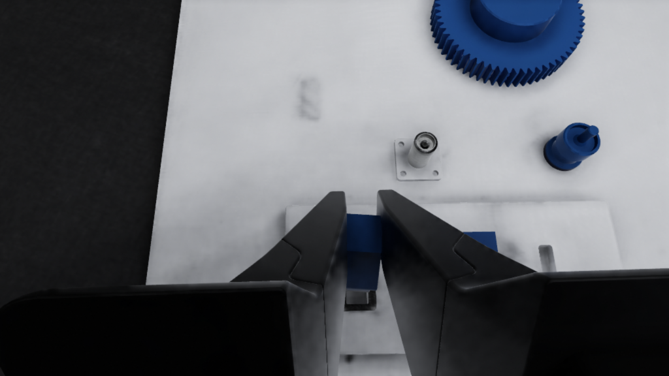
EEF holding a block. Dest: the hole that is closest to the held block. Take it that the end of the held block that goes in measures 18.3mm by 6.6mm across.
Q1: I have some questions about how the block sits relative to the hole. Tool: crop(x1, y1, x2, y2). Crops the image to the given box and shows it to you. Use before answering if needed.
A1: crop(290, 220, 430, 360)
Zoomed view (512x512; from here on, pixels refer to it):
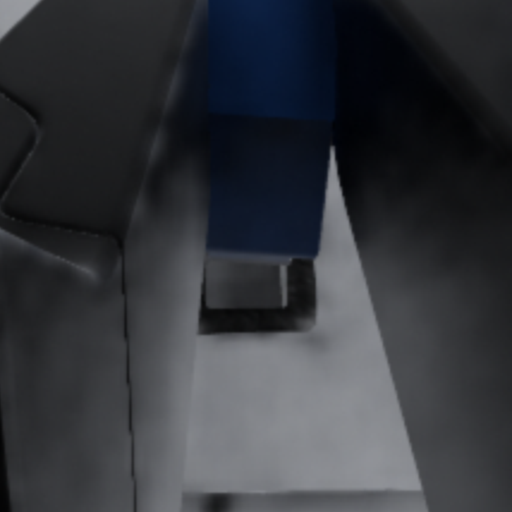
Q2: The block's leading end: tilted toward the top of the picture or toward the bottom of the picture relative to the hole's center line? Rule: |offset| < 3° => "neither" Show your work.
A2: Leading end at (253, 151)
20 mm back along its center line: (264, 76)
If it were straight, that would be at (268, 110)
The difference has a component of 33.9 px toward the top of the picture
At about 14.08 px/mm, that's 33.9 / 14.08 = 2.4 mm
Its back end leans asin(2.4 / 20) = 7° that way, so its leading end points toward the bottom of the picture
Answer: down
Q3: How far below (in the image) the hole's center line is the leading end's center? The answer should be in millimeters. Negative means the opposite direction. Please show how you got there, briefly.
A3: Leading end at (253, 151), hole at (243, 200)
Gap along the axis ≈ 16.8 mm
Pushed straight in, it lands at (244, 177)
Its miss has a component of 23.1 px toward the top of the picture
Scale that way ≈ 10.87 px/mm
Offset = 23.1 / 10.87 = 2.1 mm
Answer: -2.1
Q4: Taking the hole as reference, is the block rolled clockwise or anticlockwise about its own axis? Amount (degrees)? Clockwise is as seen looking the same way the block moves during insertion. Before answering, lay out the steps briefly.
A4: Across its leading end, its midline runs from (214, 148) to (293, 153)
Matched to the hole, that would run from (214, 152) to (293, 150)
So it's rolled about 5° clockwise
Answer: clockwise, 5°
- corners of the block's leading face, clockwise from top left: (220, 44), (297, 48), (289, 265), (207, 260)
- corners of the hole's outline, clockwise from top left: (200, 97), (280, 95), (289, 308), (204, 309)
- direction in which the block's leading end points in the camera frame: [0.02, 0.43, 0.90]
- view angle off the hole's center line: 7°
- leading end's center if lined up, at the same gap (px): (252, 177)
